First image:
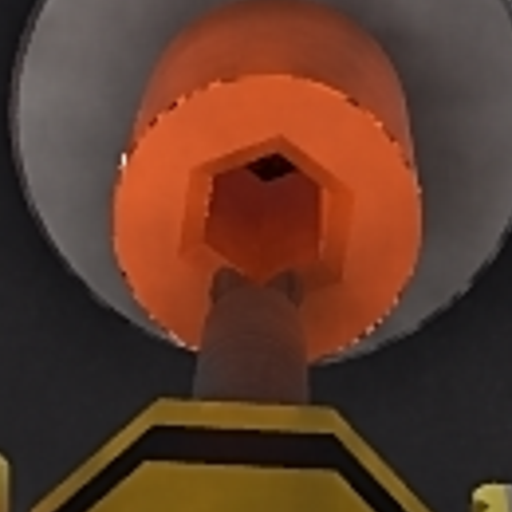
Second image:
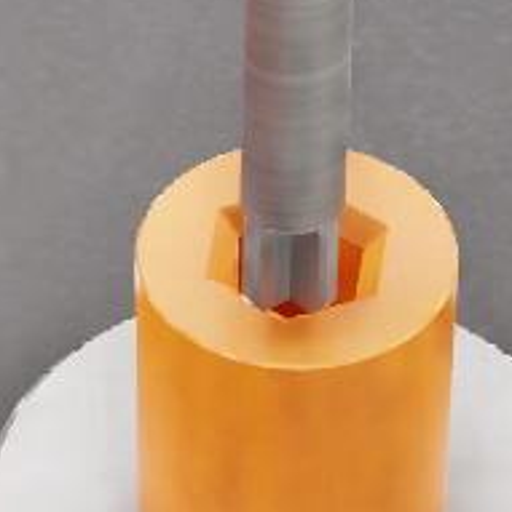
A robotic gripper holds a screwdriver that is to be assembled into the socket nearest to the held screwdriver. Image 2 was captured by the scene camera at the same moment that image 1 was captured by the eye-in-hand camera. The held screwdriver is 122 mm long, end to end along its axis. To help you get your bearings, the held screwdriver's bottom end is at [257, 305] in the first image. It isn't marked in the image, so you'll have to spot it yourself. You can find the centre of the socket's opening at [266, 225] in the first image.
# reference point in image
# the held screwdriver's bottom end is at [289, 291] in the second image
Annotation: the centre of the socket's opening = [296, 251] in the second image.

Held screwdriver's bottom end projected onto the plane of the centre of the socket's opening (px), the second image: [289, 308]
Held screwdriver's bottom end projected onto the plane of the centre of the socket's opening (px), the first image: [257, 297]
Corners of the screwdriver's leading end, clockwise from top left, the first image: [217, 262], [301, 267], [296, 347], [213, 343]
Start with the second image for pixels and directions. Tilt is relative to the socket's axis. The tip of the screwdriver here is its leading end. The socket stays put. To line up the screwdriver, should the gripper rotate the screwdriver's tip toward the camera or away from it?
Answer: Rotate the tip 6° away from the camera.
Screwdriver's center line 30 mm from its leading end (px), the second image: [298, 9]
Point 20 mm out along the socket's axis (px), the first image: [260, 307]
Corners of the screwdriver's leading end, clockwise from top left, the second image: [247, 263], [334, 266], [332, 321], [244, 317]
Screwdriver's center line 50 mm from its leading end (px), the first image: [242, 505]
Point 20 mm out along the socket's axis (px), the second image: [300, 84]
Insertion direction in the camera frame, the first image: [0.02, -0.28, 0.96]
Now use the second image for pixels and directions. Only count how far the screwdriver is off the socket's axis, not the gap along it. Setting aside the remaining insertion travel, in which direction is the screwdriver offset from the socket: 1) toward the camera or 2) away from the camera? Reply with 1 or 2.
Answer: 1
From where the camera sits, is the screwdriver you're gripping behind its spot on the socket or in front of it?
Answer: In front
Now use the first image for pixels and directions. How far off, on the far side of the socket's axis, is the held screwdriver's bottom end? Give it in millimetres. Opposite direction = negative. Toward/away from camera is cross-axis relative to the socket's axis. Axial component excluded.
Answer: 7.0
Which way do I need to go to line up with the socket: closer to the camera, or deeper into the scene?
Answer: Closer to the camera.
